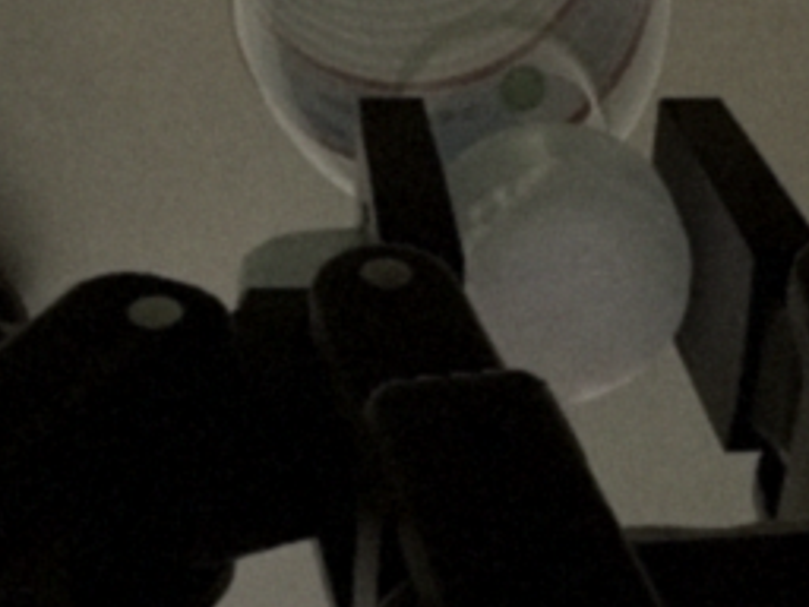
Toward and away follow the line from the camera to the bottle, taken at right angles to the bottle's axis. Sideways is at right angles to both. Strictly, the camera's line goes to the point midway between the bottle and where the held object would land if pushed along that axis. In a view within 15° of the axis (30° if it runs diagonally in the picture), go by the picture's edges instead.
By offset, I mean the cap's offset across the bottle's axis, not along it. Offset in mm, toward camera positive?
-1.9 mm
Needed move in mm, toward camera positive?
1.9 mm
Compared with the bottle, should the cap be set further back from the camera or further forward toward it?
Further forward
